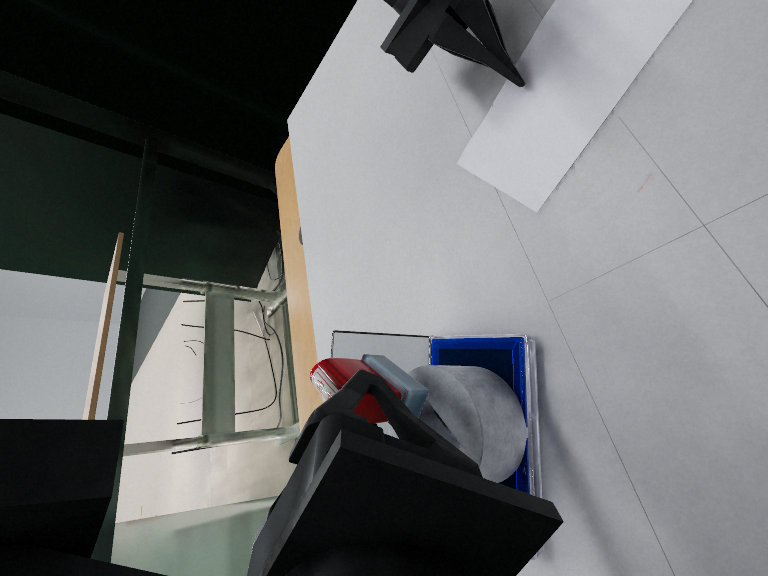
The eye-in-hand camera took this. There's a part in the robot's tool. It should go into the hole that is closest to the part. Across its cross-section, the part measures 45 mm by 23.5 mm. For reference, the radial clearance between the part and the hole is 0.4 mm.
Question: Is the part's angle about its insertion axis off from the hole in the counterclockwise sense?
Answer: Yes.

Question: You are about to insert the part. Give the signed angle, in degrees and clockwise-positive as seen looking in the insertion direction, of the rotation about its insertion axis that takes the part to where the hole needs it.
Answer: +13.7°

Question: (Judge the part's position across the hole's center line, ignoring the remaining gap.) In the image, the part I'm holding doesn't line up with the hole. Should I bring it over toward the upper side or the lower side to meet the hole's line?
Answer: lower

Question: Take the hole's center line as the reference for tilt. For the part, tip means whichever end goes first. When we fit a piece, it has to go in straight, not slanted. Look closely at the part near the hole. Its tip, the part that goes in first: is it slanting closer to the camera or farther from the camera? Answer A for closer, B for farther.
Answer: B
